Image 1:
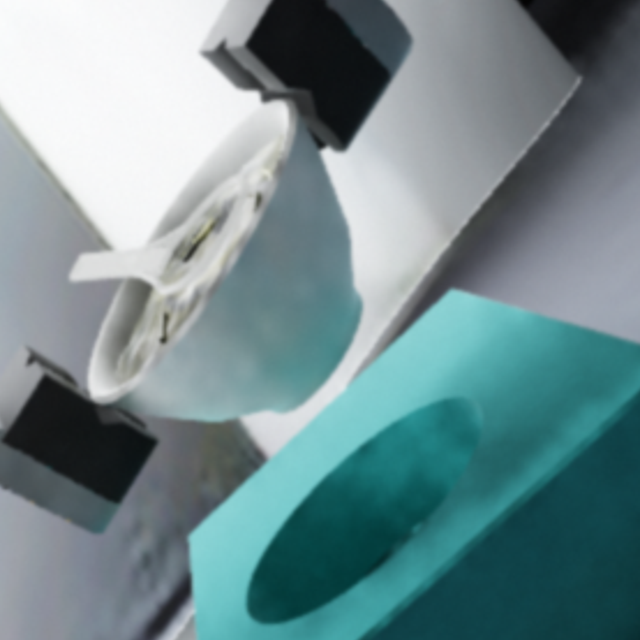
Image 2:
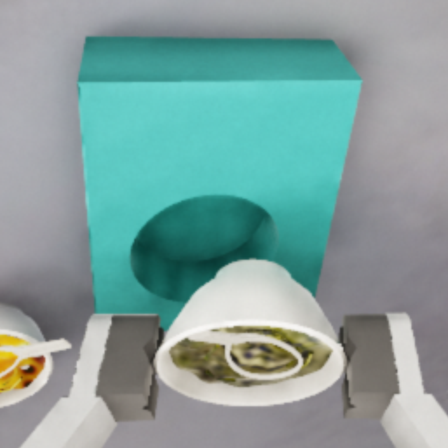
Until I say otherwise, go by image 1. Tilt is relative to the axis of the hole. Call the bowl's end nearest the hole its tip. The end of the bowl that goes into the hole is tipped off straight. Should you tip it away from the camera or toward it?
toward

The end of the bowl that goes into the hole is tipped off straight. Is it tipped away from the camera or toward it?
away

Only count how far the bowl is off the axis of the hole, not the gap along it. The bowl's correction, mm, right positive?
-10 mm

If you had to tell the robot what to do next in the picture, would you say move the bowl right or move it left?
I'd say move it left.

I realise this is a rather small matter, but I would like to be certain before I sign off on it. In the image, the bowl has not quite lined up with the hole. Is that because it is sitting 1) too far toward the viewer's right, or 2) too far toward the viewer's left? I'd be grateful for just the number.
1

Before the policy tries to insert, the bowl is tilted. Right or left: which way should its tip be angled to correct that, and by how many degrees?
Left, 11 degrees

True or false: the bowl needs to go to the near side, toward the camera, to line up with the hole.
True

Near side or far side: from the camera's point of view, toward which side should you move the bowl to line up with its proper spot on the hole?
Near side
